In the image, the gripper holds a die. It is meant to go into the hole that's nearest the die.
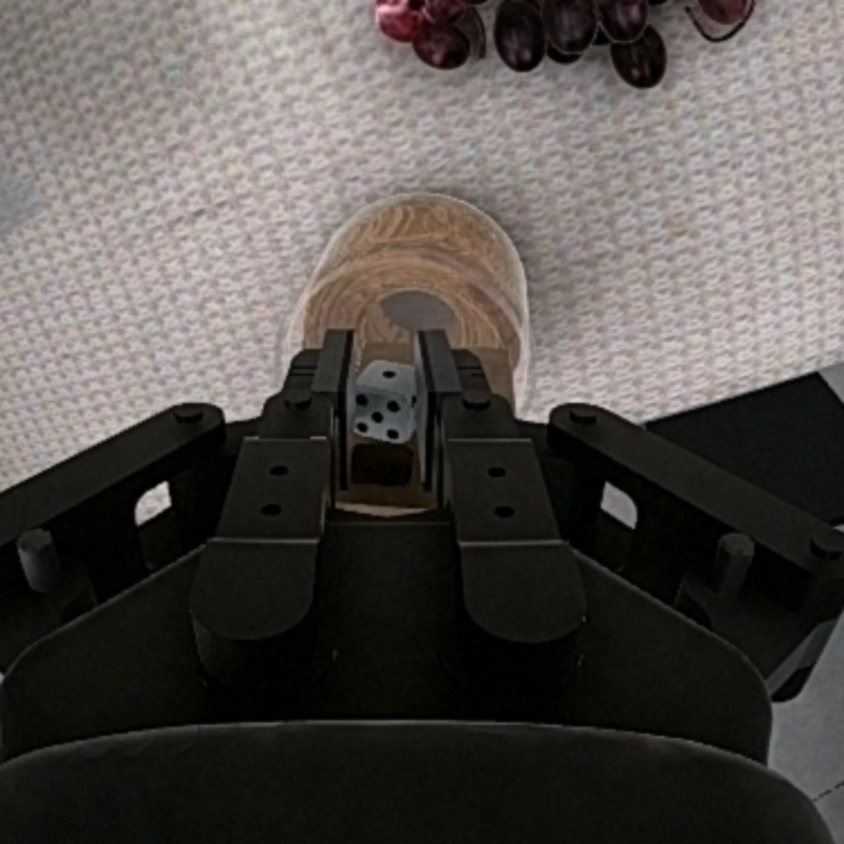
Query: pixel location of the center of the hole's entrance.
(379, 464)
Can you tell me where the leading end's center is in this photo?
(388, 426)
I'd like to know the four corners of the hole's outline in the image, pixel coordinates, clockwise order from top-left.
(352, 442), (415, 447), (409, 487), (341, 481)
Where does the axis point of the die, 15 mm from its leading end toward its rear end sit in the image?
(389, 375)
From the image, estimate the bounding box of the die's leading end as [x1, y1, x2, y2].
[350, 406, 424, 449]
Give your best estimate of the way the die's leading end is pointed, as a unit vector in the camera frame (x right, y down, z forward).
[0.02, 0.91, 0.42]
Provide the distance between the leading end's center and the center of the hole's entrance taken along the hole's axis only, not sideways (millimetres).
4.5 mm
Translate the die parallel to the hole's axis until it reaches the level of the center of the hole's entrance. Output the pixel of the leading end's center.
(388, 441)
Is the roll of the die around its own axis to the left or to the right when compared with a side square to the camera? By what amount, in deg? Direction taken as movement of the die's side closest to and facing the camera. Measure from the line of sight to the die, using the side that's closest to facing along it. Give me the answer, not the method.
Left, 20°
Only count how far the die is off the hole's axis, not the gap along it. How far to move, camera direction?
9.6 mm toward the camera.
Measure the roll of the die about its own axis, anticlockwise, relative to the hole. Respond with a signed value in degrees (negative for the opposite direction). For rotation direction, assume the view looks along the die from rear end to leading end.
-14
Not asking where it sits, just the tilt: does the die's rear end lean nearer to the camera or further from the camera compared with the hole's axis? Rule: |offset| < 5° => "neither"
neither
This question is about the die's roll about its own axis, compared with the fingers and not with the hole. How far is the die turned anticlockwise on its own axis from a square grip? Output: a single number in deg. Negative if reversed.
-21
